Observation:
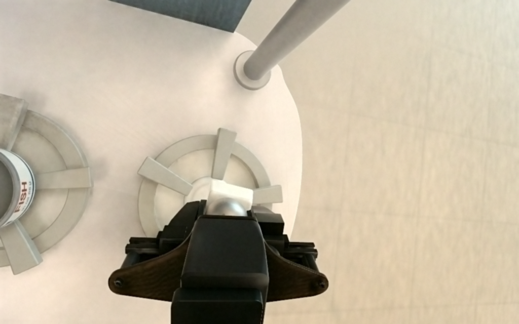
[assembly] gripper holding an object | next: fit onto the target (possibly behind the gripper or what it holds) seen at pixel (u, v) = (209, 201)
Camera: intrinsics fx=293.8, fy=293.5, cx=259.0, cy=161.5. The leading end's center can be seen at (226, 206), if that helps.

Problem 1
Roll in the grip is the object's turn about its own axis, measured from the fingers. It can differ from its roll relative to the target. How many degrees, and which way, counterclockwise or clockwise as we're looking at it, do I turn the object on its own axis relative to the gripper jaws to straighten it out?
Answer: 10.6 degrees counterclockwise
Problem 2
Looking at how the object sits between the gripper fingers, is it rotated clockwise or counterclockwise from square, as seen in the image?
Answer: Clockwise
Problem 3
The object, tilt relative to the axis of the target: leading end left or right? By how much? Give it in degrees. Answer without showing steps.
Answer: 12.3 degrees right
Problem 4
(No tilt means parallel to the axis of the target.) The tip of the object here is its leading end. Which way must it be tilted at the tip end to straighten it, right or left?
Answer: left
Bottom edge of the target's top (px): (209, 219)
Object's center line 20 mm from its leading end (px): (226, 209)
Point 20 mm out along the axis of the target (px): (213, 204)
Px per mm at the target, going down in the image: 1.0
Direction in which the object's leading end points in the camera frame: [-0.10, 0.04, 0.99]
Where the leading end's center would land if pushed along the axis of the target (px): (216, 199)
